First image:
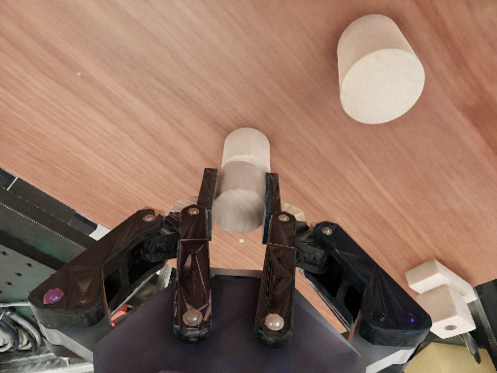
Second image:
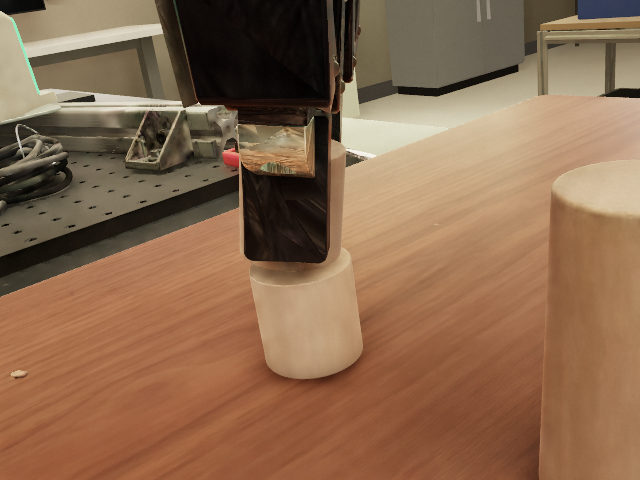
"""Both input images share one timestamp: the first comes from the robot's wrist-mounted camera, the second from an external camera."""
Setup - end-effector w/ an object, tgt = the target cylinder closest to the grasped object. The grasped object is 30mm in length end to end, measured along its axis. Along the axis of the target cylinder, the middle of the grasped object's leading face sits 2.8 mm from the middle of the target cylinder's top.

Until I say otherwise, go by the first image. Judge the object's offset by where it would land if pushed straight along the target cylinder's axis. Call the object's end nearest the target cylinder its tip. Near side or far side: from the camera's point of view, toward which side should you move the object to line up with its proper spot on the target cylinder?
Near side
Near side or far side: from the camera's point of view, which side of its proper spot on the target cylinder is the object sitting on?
Far side
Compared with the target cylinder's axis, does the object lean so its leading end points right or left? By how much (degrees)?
Left, 0.6°
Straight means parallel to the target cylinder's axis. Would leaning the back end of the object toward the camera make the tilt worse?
Yes
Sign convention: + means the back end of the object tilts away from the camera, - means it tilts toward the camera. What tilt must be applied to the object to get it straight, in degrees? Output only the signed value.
+9.5
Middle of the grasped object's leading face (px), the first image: (240, 182)
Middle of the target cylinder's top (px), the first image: (245, 176)
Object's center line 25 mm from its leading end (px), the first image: (238, 207)
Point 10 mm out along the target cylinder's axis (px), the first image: (244, 187)
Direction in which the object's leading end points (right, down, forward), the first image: [0.01, -0.53, 0.85]
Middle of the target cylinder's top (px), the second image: (299, 262)
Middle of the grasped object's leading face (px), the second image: (290, 249)
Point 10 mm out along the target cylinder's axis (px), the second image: (294, 229)
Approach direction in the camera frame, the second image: [0.13, 0.92, 0.36]
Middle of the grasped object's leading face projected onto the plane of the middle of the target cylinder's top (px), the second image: (291, 258)
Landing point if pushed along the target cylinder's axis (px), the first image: (240, 179)
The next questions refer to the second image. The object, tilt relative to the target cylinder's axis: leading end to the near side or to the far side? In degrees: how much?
Far side, 2.5°
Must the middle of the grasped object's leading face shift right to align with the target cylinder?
Yes
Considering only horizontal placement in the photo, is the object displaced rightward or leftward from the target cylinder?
It's displaced leftward.
